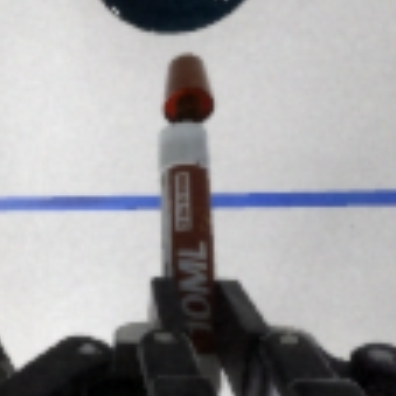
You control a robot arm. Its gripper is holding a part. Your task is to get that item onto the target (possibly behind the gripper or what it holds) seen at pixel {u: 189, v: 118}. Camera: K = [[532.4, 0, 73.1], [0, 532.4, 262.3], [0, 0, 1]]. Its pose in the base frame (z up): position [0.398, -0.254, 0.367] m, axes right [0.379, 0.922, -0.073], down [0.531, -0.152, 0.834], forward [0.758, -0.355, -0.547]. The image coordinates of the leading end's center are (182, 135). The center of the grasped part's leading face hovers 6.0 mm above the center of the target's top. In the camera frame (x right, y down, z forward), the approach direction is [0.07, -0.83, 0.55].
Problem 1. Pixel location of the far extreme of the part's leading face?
(183, 148)
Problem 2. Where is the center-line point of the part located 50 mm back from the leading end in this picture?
(188, 264)
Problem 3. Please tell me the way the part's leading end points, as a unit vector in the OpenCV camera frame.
[0.03, -0.94, 0.33]
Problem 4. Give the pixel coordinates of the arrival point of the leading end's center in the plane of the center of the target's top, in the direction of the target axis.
(182, 124)
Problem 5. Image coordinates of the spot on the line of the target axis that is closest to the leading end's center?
(189, 129)
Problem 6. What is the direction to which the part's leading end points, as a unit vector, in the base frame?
[-0.24, 0.05, -0.97]
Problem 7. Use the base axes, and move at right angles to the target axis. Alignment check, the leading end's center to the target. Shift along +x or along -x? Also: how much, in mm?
-x, 2 mm
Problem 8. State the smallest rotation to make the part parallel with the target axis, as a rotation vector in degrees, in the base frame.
[-3, -14, 0]
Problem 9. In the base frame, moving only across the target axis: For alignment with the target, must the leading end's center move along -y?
No
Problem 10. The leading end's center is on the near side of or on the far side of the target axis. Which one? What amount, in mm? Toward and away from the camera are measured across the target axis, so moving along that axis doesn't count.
Far side, 2 mm
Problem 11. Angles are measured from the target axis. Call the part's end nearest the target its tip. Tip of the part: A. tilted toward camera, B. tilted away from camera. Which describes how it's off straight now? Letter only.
A
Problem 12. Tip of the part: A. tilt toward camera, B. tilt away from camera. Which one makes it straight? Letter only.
B
